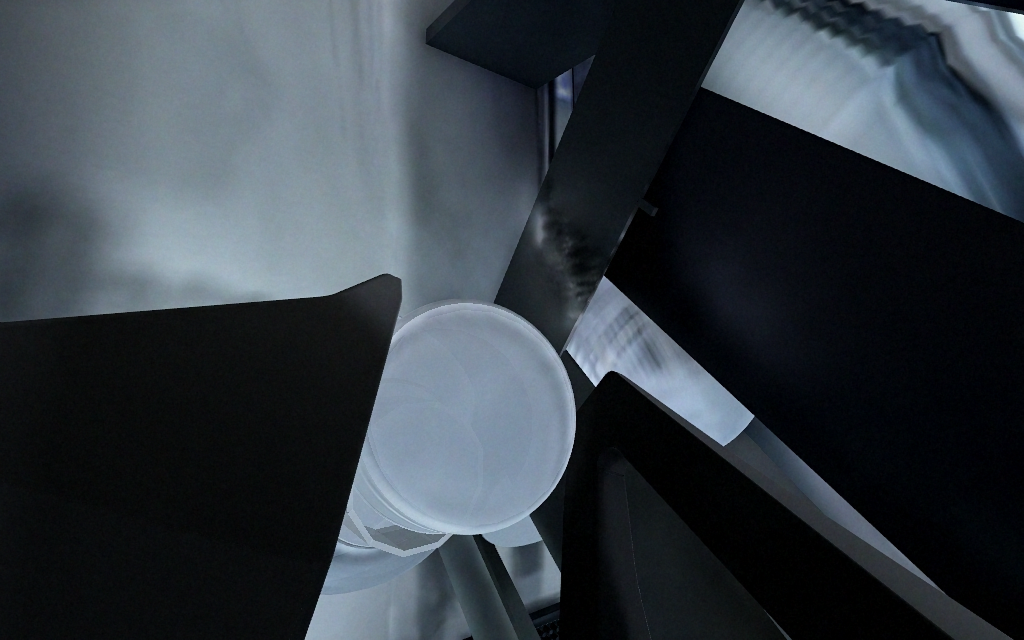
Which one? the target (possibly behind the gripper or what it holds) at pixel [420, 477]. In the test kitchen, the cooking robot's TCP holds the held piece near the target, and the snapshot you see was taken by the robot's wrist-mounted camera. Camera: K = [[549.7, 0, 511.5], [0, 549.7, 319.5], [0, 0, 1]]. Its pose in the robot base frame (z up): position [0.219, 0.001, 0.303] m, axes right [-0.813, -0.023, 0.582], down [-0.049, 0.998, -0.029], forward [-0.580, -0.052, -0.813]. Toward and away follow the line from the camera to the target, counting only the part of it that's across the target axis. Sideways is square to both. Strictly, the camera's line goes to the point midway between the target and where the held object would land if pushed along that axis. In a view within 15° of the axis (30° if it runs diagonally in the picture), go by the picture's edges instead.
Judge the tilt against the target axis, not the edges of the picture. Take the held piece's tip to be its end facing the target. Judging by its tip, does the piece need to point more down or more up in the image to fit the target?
up
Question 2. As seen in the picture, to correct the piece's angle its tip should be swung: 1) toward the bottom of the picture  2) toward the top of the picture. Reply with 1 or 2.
2
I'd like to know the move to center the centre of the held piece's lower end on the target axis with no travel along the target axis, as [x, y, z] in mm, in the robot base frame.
[-6.0, 16.5, 0.0]
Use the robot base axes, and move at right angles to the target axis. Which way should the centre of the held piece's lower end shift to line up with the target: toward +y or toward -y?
+y
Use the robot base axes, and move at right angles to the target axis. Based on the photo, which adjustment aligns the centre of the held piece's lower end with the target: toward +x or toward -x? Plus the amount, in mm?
-x, 6 mm
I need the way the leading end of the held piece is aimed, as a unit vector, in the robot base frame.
[-0.20, 0.20, -0.96]
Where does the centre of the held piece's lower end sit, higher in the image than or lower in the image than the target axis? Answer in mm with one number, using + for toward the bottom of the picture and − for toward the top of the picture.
-13
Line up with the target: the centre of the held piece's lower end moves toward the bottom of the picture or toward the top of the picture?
Down
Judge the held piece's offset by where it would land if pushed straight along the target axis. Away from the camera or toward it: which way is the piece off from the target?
toward
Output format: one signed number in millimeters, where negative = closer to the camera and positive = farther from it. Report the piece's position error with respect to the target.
-12
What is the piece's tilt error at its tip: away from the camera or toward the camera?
The tip is off by 15° away from the camera.
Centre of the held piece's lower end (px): [447, 420]
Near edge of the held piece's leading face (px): [342, 384]
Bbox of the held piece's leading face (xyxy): [335, 318, 543, 534]
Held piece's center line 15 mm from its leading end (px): [472, 413]
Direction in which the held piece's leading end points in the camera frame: [-0.40, 0.24, 0.89]
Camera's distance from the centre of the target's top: 13.8 cm
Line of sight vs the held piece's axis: 17°
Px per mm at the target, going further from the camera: 3.7
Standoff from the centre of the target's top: 23 mm
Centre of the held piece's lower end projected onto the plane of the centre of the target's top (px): [399, 408]
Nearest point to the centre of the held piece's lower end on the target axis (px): [470, 500]
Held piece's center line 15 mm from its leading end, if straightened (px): [488, 430]
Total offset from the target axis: 18 mm
